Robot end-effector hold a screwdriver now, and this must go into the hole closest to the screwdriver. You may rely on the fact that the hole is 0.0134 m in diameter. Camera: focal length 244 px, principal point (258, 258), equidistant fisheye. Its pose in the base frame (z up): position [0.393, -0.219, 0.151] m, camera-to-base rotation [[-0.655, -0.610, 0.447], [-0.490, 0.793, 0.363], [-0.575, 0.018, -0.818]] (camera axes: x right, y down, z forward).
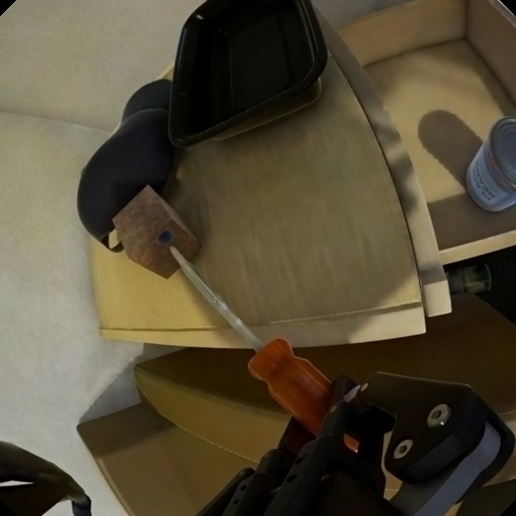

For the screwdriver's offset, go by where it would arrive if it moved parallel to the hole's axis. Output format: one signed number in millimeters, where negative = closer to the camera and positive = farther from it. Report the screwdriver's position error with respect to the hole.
-5.3

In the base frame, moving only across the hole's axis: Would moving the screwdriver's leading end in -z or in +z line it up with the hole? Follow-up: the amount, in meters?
0.0042 m -z

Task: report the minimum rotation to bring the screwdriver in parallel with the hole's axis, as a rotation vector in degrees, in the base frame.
[0, 5, -2]

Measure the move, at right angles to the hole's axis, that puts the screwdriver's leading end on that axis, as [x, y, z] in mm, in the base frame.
[0.2, 3.2, -4.2]

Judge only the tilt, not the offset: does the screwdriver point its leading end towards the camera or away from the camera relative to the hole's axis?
Towards

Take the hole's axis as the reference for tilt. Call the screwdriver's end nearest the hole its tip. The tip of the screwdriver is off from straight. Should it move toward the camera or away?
away

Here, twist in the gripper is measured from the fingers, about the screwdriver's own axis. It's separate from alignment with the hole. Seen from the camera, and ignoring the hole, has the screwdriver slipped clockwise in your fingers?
Yes

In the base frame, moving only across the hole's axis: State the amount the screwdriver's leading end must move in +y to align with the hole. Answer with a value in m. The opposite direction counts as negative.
0.0032

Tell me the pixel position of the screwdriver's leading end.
(170, 247)

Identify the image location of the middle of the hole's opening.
(165, 237)

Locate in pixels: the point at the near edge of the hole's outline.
(162, 232)

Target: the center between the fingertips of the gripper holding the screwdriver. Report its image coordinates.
(328, 405)

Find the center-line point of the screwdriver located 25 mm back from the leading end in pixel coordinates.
(188, 269)

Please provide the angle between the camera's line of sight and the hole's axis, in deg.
48

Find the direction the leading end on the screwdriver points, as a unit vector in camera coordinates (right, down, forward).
[-0.68, -0.63, 0.37]

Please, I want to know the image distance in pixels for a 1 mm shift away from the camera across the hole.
0.8

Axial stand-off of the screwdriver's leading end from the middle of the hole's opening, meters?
0.0159 m

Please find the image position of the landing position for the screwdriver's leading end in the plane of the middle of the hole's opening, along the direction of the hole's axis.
(162, 234)

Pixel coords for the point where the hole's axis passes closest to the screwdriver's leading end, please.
(173, 250)

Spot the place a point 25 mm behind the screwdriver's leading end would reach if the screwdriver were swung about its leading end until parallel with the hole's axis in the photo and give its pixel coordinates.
(186, 270)
